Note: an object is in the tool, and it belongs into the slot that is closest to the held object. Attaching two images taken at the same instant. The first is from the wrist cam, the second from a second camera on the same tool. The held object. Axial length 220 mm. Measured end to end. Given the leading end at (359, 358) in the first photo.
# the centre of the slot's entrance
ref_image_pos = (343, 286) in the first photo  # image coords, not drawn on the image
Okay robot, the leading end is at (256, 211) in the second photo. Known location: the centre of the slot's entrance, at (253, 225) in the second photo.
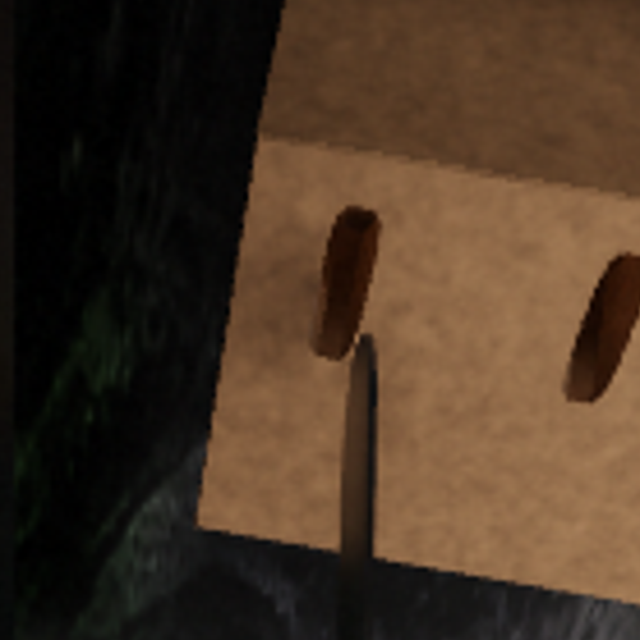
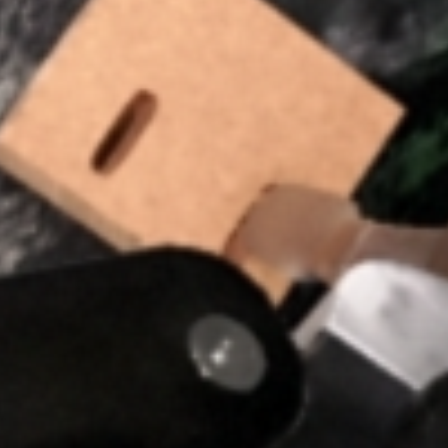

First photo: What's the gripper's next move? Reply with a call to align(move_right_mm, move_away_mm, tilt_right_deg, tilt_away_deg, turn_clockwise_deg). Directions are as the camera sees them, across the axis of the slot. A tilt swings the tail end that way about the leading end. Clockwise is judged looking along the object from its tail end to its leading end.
align(-4.0, -1.1, -6, 10, 0)
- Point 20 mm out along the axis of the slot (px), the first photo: (322, 397)
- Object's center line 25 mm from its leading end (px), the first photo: (358, 473)
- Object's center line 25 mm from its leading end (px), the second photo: (270, 219)
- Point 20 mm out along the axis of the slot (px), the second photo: (280, 224)
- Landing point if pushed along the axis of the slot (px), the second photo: (242, 212)
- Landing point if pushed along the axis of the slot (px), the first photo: (370, 298)
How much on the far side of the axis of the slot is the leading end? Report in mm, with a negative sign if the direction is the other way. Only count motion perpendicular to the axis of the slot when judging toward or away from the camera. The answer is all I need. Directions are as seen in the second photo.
-2.6
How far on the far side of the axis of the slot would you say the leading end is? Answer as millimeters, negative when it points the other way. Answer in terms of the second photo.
-2.6
